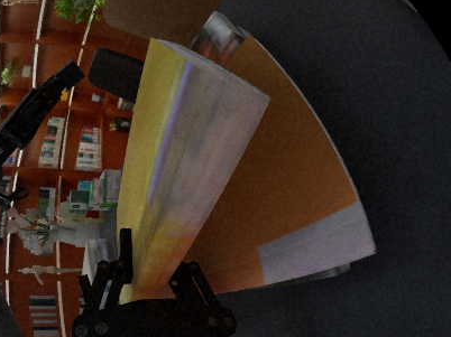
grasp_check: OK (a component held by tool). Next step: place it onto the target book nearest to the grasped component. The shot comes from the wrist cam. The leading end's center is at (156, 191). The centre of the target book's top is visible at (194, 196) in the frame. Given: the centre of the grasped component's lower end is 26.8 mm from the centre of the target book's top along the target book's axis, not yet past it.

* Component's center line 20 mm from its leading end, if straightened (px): (132, 189)
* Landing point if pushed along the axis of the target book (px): (185, 193)
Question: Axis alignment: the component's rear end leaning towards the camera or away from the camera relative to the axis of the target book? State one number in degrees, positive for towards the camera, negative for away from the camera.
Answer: -10
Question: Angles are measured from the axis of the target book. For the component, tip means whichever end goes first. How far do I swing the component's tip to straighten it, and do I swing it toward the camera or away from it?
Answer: 10°, away from the camera
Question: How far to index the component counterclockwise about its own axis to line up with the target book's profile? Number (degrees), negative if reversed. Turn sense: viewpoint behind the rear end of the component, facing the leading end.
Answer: -19
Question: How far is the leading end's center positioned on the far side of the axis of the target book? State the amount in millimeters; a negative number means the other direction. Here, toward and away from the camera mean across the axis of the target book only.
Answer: 14.3
